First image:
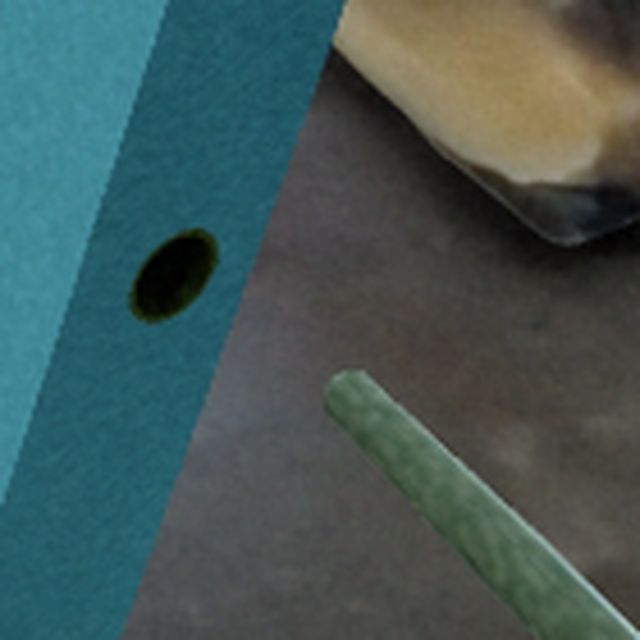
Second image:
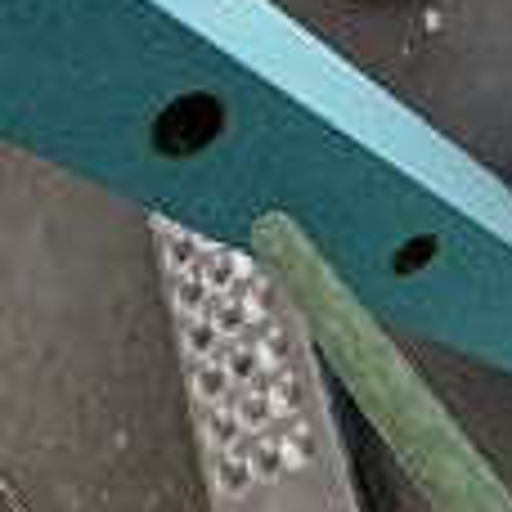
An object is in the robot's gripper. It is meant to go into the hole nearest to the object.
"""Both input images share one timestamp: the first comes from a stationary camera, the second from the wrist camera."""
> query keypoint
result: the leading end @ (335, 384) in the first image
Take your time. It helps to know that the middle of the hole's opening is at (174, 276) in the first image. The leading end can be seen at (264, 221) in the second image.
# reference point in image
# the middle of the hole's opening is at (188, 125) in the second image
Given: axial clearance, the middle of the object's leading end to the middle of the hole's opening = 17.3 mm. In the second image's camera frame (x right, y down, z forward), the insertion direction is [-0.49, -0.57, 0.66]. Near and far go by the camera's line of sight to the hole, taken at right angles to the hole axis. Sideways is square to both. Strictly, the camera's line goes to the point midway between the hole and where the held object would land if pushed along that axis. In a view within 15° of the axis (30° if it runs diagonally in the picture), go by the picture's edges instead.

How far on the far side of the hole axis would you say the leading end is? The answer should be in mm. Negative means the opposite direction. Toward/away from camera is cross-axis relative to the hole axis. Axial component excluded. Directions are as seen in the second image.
-2.0

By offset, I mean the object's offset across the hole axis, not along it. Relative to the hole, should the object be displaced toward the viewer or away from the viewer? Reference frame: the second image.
Away from the viewer

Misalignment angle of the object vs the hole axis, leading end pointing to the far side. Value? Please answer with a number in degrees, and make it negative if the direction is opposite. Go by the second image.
-3

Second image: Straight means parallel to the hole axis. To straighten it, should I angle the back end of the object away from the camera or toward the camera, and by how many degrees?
Toward the camera, 3 degrees

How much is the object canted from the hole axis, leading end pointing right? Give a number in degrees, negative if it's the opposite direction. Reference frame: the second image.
0

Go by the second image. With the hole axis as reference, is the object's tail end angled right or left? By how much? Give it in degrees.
0°
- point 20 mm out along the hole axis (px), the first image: (339, 426)
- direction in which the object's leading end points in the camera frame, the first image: [-0.61, -0.52, 0.60]
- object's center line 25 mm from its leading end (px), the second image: (419, 433)
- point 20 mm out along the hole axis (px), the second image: (279, 256)
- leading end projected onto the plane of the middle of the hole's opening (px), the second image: (186, 110)
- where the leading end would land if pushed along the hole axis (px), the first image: (193, 255)

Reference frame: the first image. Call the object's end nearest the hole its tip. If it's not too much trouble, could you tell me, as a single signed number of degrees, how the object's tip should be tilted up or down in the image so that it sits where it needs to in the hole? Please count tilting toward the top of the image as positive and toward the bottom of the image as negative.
-3°

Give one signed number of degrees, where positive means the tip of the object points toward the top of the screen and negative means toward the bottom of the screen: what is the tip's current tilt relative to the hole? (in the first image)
3
